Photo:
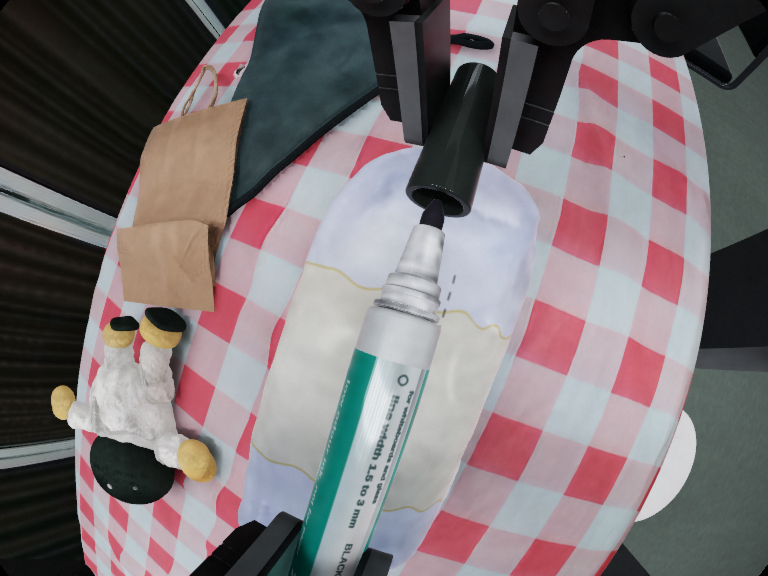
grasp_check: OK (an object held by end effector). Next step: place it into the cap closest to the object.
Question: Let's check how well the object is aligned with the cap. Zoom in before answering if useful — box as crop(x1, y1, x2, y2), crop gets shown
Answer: crop(360, 100, 560, 300)
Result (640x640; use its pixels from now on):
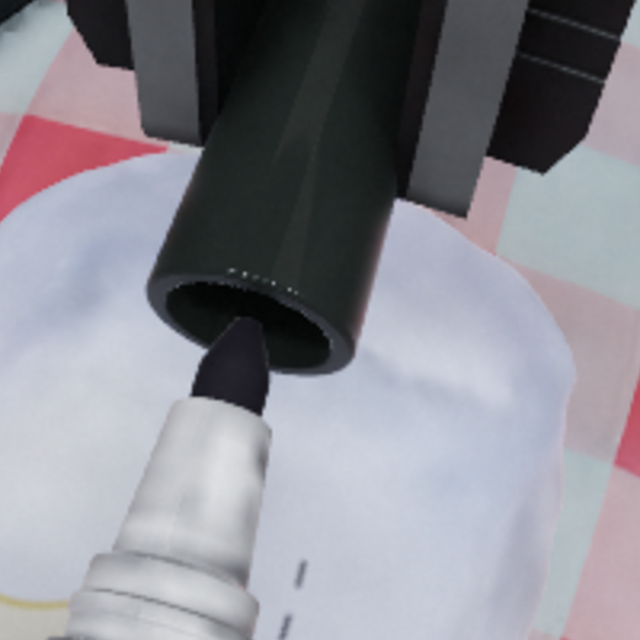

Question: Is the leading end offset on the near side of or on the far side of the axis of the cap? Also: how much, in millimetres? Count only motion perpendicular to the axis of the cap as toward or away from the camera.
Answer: 4.7 mm to the near side

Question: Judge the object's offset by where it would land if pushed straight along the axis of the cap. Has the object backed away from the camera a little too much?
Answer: No

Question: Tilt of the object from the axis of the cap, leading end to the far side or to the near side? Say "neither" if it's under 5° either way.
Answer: neither

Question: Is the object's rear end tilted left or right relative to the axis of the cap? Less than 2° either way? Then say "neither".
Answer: right

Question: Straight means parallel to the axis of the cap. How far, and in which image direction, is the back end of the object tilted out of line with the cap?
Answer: 3° to the right

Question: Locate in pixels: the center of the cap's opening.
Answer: [247, 327]

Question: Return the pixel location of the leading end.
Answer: [248, 321]

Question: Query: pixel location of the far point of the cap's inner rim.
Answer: [238, 356]

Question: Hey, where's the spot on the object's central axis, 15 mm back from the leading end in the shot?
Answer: [193, 522]

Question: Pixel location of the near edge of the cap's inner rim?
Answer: [259, 294]

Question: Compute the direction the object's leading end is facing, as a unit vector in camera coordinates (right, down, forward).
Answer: [0.29, -0.95, 0.13]

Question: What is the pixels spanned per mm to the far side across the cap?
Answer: 5.1

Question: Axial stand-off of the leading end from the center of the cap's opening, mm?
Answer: 1.5 mm

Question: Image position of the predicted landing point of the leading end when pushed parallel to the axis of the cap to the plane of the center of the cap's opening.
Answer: [255, 303]

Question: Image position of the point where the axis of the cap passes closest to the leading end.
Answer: [242, 344]

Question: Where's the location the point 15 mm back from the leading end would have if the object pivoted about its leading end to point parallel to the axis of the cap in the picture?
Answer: [179, 520]
